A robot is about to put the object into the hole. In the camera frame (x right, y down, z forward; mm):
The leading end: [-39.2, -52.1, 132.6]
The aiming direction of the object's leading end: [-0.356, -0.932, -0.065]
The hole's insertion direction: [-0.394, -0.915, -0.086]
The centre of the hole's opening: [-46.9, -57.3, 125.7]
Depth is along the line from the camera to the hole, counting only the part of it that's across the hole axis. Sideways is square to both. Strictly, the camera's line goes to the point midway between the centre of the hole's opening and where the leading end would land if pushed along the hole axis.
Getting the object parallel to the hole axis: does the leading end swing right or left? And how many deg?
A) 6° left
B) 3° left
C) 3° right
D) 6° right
B

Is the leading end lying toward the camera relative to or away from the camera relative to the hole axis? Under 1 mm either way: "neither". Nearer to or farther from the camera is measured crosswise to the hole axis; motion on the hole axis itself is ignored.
Away

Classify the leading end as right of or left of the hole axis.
Right

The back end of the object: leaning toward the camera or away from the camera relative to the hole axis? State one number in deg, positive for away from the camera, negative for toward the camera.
-1
